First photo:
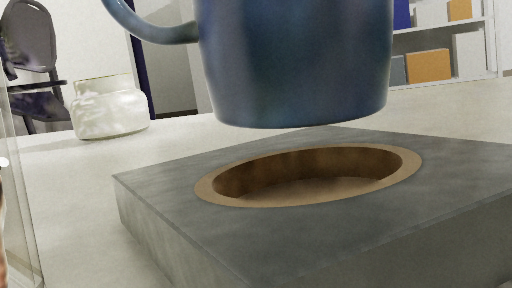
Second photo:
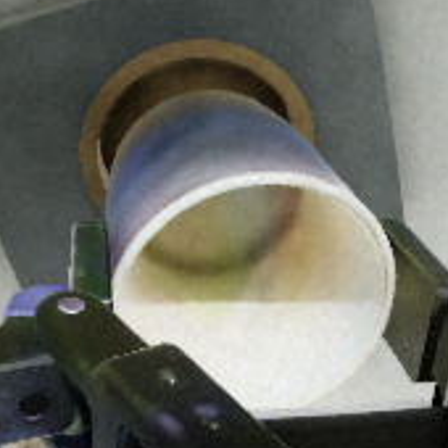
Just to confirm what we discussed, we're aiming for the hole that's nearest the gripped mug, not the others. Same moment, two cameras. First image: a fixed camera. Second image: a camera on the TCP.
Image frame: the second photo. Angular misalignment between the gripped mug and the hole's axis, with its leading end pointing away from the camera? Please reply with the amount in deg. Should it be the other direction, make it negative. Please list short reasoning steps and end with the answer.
Leading end at (205, 179)
50 mm back along its center line: (241, 271)
If it were straight, that would be at (225, 280)
The difference has a component of 4.9 px nearer to the camera
At about 3.68 px/mm, that's 4.9 / 3.68 = 1.3 mm
Its tail end leans asin(1.3 / 50) = 1° that way, so its leading end points further from the camera
Final answer: 1
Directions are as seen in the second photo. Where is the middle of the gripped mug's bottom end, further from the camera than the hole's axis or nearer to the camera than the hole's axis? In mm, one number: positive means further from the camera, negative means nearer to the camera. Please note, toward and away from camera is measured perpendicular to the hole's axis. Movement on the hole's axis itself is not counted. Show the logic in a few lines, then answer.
The second photo: leading end at (205, 179), hole at (198, 154)
The first photo: leading end at (299, 110), hole at (304, 169)
Let g be the gap along the axis, d the offset away from the second photo's camera, and s the offset to the right in the second photo
s ≈ 0.5 mm
In the second photo it looks 7.4 mm out along the axis: 0.42 g + 0.91 d = 7.4
In the first photo it looks 18.6 mm out along the axis: 0.97 g - 0.11 d - 0.22 s = 18.6
Solving: g = 19.2 mm, d = -0.7 mm
Final answer: -0.7
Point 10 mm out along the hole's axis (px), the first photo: (300, 139)
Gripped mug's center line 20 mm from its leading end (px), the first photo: (294, 47)
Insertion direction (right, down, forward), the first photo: [0.15, 0.97, 0.18]
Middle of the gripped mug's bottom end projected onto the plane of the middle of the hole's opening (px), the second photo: (199, 151)
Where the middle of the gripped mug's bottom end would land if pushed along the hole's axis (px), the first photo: (307, 168)
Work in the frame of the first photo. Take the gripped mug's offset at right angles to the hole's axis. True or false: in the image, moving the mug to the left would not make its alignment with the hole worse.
True
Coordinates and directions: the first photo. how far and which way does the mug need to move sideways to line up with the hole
0.9 mm left
